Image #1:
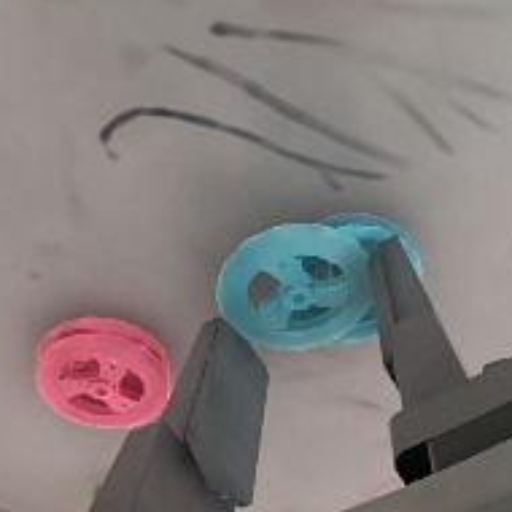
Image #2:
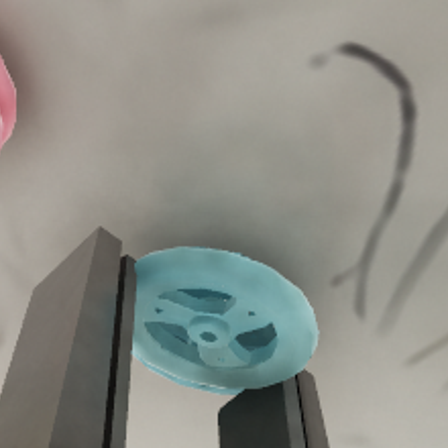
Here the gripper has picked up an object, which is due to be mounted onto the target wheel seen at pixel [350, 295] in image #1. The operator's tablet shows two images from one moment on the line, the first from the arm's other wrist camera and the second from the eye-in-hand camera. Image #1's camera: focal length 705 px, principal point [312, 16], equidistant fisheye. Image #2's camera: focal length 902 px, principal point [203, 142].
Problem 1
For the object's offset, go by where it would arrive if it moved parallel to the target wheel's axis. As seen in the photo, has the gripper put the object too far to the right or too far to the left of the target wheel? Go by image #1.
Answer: It has put it too far to the left.
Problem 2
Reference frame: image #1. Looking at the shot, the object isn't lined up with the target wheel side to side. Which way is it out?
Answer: Left
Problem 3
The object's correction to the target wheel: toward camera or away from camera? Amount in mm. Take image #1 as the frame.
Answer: Away from camera, 8 mm.
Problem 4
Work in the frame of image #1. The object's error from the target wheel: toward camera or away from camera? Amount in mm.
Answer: Toward camera, 8 mm.
